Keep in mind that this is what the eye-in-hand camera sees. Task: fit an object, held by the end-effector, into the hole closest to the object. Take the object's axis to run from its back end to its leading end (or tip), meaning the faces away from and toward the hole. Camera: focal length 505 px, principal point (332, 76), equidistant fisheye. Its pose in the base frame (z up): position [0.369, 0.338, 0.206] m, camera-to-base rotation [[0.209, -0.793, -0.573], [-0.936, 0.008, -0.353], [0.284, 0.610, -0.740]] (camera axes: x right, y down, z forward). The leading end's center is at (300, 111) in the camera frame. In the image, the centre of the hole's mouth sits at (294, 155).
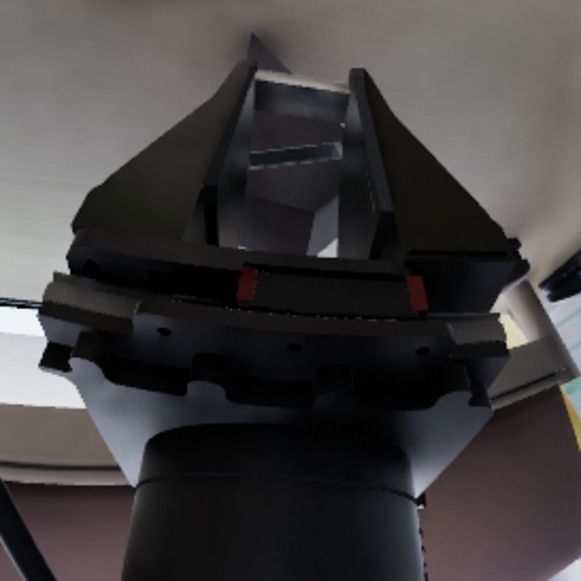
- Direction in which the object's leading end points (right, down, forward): [-0.14, 0.85, 0.50]
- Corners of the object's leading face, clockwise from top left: (255, 99), (348, 113), (347, 124), (251, 109)
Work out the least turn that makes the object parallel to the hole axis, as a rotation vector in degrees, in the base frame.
[0, -6, 2]
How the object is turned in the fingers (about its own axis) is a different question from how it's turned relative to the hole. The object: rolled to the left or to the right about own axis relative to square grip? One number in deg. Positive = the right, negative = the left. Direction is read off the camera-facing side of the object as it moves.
-4.2
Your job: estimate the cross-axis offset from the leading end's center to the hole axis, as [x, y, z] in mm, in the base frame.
[0.0, 0.1, 0.0]
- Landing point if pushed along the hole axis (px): (294, 155)
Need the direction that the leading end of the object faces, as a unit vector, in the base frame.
[-0.99, -0.04, 0.11]
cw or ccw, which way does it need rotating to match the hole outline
ccw
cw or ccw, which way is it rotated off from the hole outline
cw
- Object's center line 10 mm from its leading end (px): (304, 84)
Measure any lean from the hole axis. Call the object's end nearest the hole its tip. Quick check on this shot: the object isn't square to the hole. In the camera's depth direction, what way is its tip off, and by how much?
Toward the camera, 6.6°
